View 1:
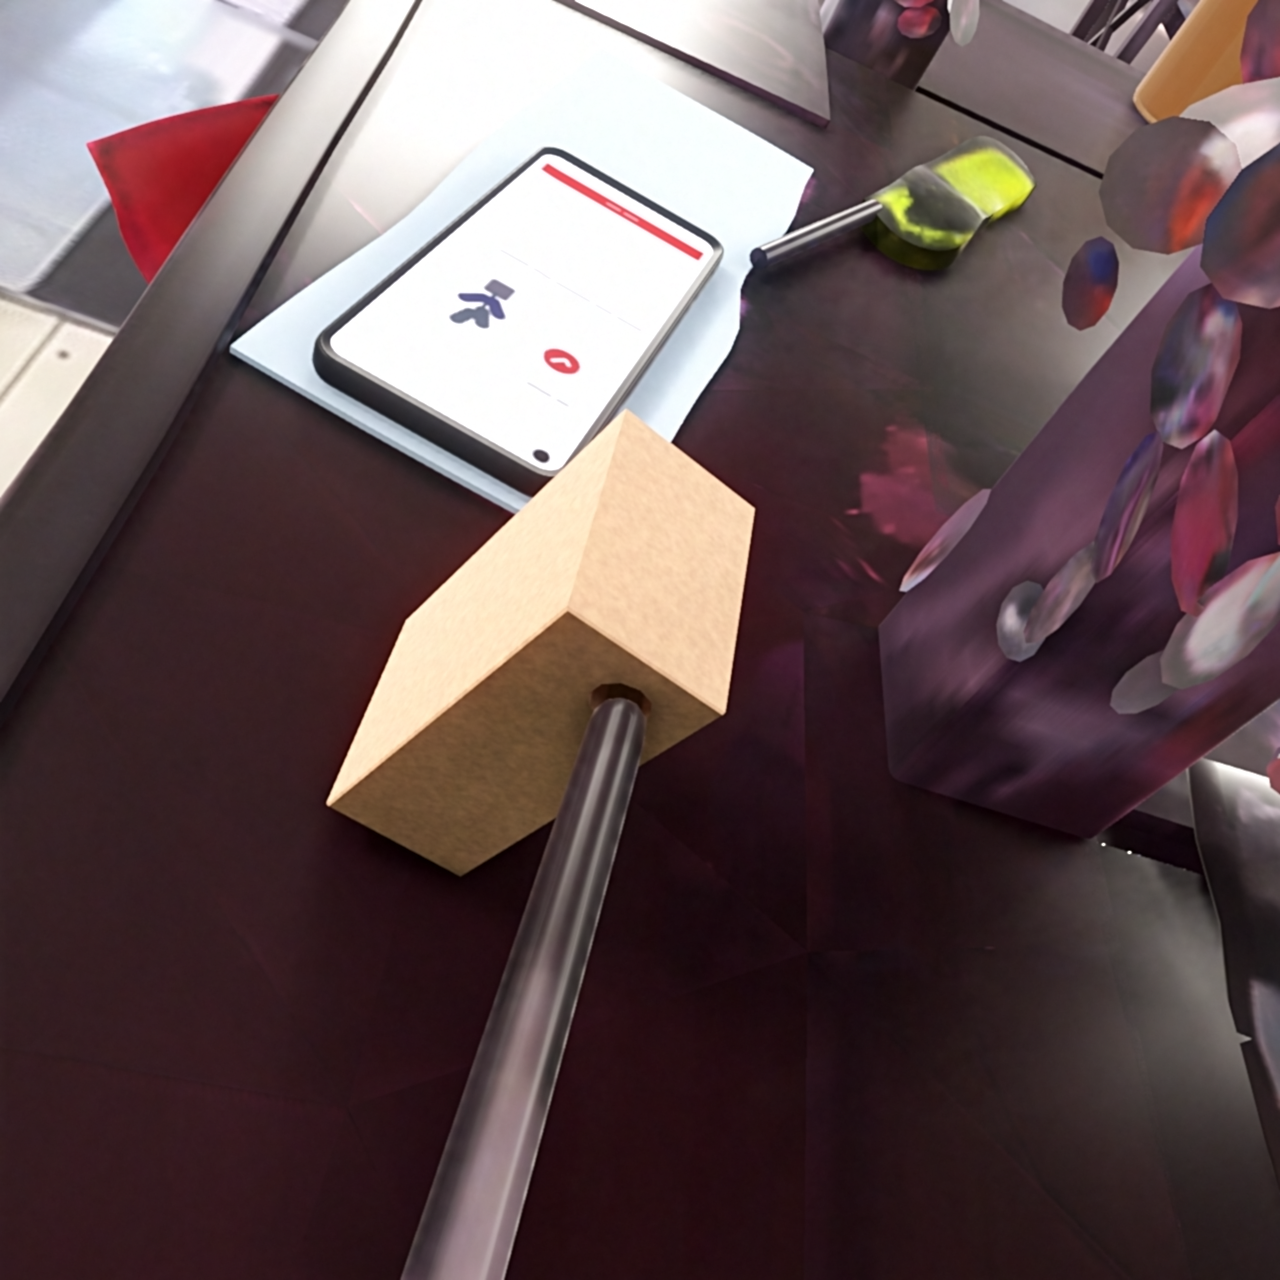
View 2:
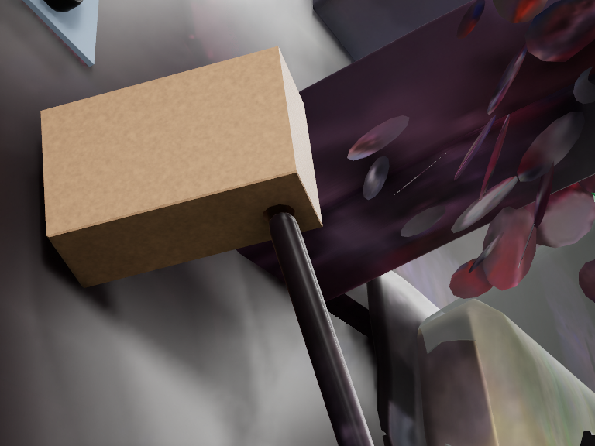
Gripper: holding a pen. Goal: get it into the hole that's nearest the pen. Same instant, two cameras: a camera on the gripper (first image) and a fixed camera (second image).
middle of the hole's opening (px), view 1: (620, 704)
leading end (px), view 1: (621, 716)
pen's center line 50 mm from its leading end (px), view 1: (540, 984)
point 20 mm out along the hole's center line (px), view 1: (595, 812)
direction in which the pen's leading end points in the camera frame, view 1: [0.17, -0.56, 0.81]
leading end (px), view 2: (281, 220)
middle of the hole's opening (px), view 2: (278, 214)
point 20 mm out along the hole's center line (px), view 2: (286, 269)
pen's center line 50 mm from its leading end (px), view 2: (321, 340)
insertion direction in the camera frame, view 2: [-0.12, -0.81, 0.58]
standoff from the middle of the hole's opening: 2.1 mm
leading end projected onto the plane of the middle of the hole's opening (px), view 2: (280, 215)
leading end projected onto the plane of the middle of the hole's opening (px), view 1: (623, 705)
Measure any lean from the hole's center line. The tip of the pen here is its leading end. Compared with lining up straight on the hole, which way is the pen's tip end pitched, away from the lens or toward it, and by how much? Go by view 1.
Away from the lens, 12°
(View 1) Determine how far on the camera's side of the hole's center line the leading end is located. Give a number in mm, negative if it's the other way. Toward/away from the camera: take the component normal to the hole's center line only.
0.0
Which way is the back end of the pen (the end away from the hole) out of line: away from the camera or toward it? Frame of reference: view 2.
Toward it
